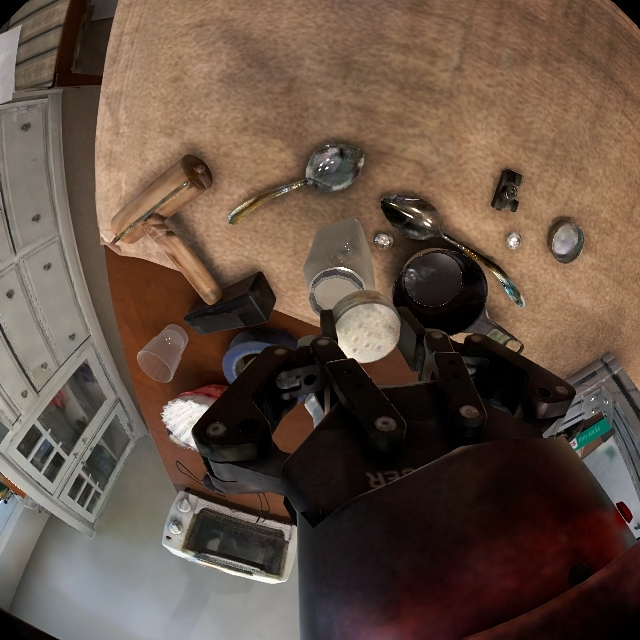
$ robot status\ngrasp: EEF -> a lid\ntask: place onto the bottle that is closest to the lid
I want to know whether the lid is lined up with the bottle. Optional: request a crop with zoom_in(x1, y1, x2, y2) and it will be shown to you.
zoom_in(240, 200, 420, 380)
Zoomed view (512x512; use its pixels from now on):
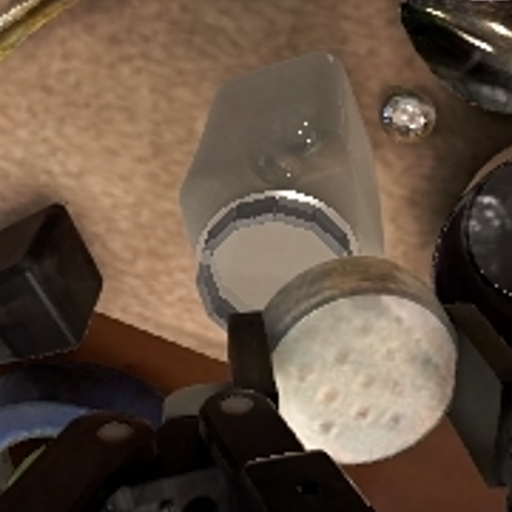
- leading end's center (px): x=348, y=342
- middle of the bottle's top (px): x=275, y=285
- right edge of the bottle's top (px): x=355, y=290
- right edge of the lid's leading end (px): x=442, y=340
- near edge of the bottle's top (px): x=278, y=213
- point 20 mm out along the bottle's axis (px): x=268, y=336
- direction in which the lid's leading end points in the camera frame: [-0.06, -0.50, 0.86]
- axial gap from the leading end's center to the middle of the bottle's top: 14.6 mm
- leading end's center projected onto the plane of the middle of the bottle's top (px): x=348, y=305
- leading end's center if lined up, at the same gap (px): x=270, y=321
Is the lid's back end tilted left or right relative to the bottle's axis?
right
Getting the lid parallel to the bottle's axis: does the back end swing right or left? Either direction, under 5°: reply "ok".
left
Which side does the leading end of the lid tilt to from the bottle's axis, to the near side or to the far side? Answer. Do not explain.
far side
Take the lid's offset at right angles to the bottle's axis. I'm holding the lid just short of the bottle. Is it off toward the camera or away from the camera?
It's off away from the camera.
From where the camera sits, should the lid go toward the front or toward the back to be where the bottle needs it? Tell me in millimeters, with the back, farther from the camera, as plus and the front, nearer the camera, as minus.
-3.9 mm
